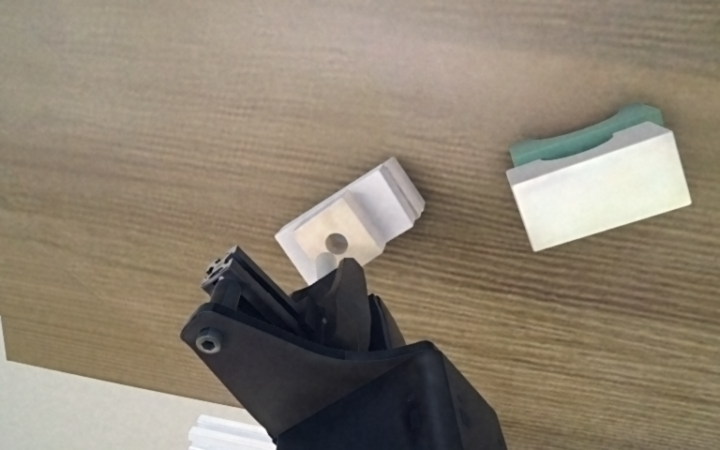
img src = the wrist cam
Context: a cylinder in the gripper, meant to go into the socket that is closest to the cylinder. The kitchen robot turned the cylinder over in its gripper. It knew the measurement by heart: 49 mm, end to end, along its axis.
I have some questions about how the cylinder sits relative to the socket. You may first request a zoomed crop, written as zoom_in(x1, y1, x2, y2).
zoom_in(300, 200, 400, 300)
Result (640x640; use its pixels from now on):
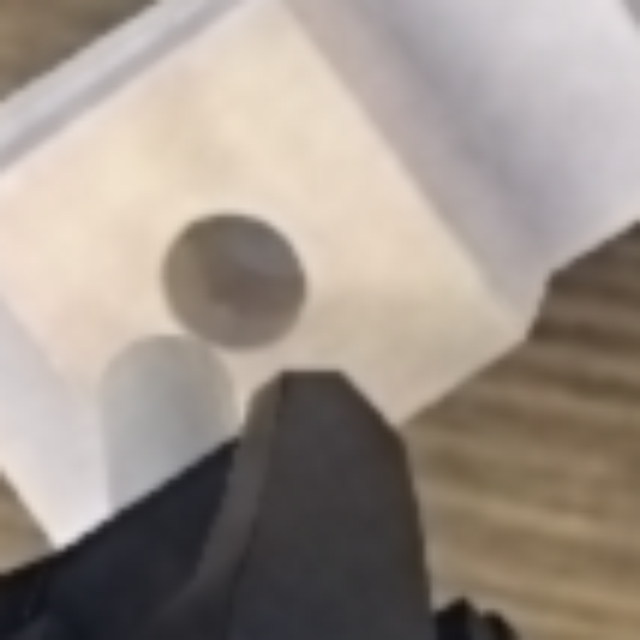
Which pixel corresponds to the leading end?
(165,396)
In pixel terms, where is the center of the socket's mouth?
(233,283)
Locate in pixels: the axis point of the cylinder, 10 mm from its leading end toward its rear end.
(177,469)
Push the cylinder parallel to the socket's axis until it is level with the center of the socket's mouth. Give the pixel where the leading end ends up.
(219,308)
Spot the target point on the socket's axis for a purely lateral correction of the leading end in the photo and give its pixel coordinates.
(179,370)
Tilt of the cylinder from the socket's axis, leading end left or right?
left
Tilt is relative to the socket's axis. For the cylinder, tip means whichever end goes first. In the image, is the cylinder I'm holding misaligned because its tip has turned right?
No
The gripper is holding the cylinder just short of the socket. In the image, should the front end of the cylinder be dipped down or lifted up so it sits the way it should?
down
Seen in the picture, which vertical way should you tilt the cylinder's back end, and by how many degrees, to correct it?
Up, 4°
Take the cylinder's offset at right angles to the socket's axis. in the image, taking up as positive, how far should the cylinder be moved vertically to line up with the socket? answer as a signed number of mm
+1.8 mm
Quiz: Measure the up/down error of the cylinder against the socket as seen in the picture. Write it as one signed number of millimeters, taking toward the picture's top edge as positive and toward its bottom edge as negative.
-1.8 mm
